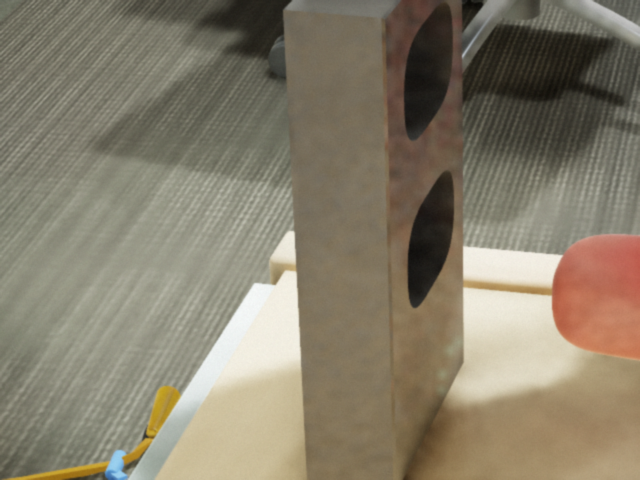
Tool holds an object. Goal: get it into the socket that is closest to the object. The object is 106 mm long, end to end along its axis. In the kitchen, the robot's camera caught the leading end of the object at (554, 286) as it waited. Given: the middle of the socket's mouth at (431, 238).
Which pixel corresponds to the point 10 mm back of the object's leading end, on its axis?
(597, 291)

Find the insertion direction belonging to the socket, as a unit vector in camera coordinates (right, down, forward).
[-0.95, -0.11, 0.30]

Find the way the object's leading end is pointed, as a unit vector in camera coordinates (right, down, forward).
[-0.95, -0.11, 0.30]

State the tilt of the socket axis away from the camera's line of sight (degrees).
76

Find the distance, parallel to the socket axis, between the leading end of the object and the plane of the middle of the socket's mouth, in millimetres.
28.4 mm

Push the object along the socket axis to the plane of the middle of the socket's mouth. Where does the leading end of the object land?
(434, 271)

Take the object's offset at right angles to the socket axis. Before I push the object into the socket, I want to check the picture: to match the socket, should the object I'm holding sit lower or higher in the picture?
higher

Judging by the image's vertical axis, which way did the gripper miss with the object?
Down

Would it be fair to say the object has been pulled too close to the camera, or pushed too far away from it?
pushed

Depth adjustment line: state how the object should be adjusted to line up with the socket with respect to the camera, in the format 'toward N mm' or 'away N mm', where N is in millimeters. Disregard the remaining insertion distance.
toward 6.9 mm
